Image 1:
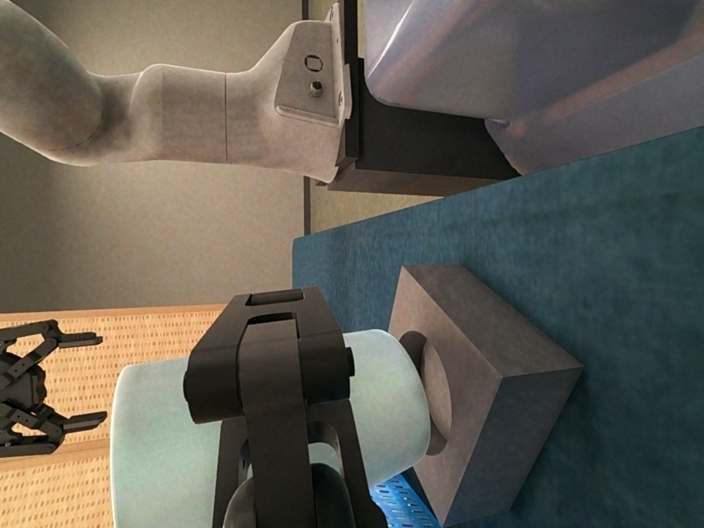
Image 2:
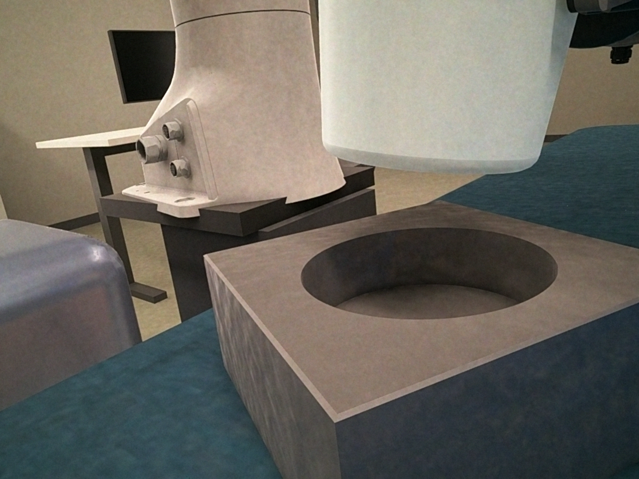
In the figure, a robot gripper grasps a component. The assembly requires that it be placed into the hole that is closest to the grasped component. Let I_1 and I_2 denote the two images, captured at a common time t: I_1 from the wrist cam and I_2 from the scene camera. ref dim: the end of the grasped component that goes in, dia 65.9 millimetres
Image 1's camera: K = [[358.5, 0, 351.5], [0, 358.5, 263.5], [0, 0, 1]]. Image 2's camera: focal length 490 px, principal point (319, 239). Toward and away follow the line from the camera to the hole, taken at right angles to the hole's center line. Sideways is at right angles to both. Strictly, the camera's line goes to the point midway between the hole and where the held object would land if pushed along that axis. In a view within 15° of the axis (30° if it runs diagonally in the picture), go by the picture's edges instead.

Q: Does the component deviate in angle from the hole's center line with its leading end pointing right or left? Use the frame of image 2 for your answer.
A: Left
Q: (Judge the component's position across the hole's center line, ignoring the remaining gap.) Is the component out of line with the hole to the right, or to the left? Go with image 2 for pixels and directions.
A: right
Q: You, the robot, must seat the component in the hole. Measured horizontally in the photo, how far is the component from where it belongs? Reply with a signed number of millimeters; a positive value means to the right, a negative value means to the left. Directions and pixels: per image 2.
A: +2.3 mm
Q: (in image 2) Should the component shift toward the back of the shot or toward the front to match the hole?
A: Toward the front
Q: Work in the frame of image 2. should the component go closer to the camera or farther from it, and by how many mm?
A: closer to the camera, 24.5 mm
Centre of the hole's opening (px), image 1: (417, 390)
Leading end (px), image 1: (394, 391)
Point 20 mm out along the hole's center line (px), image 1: (385, 394)
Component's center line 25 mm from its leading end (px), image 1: (348, 406)
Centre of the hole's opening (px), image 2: (422, 263)
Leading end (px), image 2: (425, 158)
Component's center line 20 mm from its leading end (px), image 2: (432, 90)
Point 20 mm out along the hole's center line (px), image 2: (418, 191)
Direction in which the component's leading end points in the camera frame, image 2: [-0.05, 0.95, 0.30]
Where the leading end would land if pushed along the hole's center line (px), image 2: (428, 235)
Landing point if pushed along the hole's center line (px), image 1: (439, 386)
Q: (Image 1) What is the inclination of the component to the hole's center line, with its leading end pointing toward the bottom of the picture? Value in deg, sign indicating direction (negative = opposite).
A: -9
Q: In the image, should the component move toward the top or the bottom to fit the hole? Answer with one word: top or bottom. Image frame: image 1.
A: bottom
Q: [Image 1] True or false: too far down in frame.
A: False
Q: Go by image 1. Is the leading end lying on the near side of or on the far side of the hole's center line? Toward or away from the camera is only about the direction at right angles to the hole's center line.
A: Near side
